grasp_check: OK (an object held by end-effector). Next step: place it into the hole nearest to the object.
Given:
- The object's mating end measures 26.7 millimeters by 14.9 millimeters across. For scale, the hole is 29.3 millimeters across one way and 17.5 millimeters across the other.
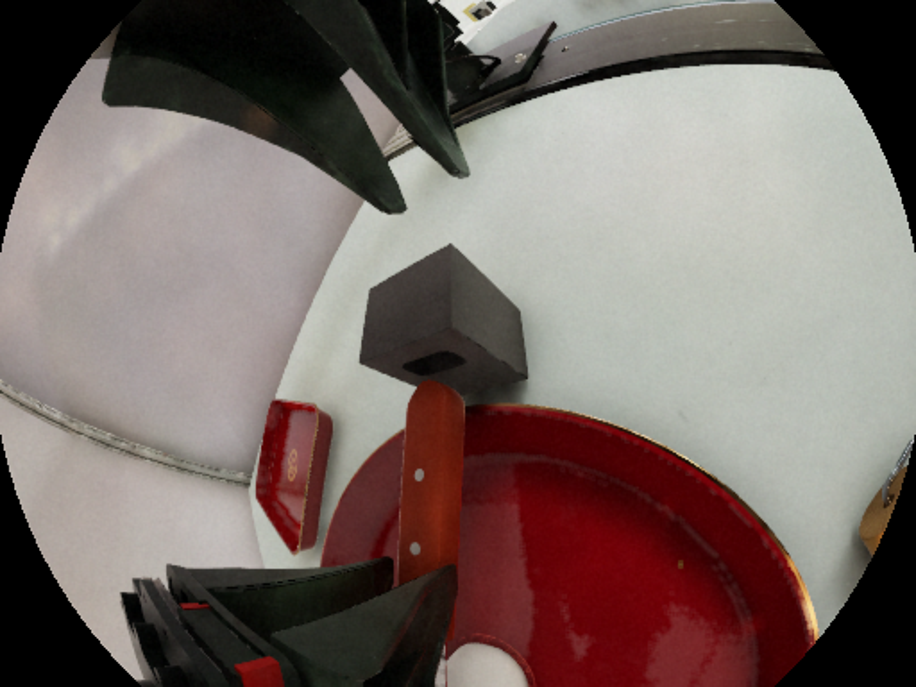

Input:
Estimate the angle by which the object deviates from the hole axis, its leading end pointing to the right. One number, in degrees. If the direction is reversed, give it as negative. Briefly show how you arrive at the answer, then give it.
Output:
Leading end at [436, 386]
50 mm back along its center line: [430, 494]
If it were straight, that would be at [436, 494]
The difference has a component of 6.2 px to the left
At about 2.39 px/mm, that's 6.2 / 2.39 = 2.6 mm
Its rear end leans asin(2.6 / 50) = 3° that way, so its leading end points to the right
Final answer: 3
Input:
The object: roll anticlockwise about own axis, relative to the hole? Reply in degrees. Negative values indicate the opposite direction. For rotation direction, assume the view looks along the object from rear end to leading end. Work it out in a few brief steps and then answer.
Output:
Across its leading end, its midline runs from [426, 388] to [446, 383]
Matched to the hole, that would run from [426, 388] to [446, 383]
So it's rolled about 0°
Final answer: 0
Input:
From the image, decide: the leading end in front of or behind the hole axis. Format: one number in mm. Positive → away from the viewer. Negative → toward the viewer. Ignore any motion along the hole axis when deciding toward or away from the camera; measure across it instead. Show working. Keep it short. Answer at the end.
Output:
Leading end at [436, 386], hole at [433, 364]
Gap along the axis ≈ 7.5 mm
Pushed straight in, it lands at [436, 371]
Its miss has a component of 6.8 px away from the viewer
Scale that way ≈ 0.85 px/mm
Offset = 6.8 / 0.85 = 8.0 mm
Final answer: 8.0
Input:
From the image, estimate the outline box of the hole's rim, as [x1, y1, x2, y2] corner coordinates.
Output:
[401, 351, 466, 375]
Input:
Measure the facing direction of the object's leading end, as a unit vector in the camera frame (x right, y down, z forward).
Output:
[0.03, -0.85, 0.53]
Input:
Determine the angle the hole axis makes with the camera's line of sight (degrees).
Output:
66
